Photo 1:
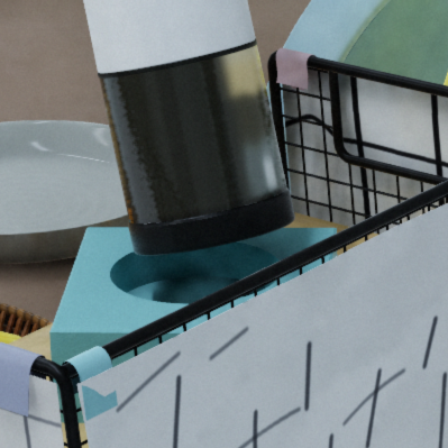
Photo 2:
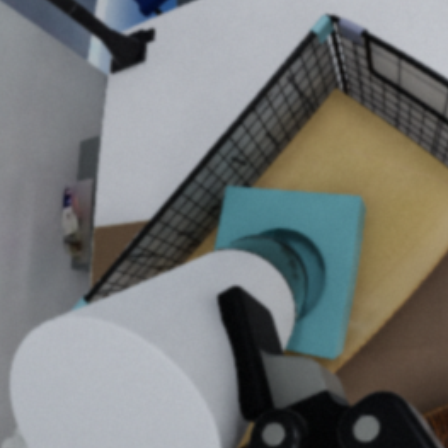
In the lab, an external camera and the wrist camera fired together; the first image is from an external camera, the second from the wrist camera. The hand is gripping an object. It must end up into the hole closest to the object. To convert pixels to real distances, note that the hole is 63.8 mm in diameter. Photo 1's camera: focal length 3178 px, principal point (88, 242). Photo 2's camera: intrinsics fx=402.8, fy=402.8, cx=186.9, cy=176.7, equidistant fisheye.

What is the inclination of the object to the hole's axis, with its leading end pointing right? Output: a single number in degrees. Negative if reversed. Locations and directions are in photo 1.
10
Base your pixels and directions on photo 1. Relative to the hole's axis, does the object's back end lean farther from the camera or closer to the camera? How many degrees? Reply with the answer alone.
Farther, 14°
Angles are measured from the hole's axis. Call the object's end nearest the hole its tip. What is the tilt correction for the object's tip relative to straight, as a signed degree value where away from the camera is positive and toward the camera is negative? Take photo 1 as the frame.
+14°
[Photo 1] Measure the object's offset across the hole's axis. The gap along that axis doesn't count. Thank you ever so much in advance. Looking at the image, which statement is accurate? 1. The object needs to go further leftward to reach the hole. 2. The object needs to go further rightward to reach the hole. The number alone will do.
1
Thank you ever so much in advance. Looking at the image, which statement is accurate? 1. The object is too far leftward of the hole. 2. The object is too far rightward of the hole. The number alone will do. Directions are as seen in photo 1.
2
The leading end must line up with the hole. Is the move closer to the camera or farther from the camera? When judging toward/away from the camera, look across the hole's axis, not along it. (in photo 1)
Closer
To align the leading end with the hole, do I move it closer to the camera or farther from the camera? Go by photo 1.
Closer
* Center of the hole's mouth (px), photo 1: (195, 270)
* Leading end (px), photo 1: (214, 236)
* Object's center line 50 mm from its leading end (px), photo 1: (187, 105)
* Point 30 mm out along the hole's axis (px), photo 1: (193, 195)
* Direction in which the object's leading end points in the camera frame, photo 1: [0.21, 0.97, 0.11]
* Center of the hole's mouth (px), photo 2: (277, 276)
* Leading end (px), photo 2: (259, 282)
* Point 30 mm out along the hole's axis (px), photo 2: (261, 273)
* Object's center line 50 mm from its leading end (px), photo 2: (240, 302)
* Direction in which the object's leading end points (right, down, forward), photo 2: [0.36, 0.05, 0.93]
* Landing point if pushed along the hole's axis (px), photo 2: (265, 283)
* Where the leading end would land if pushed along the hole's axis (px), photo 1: (215, 265)
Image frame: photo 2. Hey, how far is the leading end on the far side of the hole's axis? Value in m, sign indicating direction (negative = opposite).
0.0069
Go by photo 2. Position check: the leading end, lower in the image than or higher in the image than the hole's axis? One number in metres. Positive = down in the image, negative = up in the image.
0.0056
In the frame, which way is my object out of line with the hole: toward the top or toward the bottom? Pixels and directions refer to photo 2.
bottom
